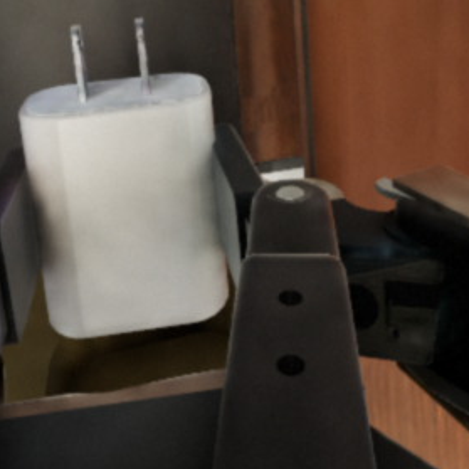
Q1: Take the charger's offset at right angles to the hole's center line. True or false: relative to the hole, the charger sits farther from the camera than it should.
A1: True
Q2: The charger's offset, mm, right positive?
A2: 2.9 mm
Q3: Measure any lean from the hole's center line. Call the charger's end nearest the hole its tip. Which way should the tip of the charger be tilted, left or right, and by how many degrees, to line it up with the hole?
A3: Right, 8 degrees
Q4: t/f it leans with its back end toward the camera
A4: false
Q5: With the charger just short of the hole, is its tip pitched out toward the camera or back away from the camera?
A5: Out toward the camera
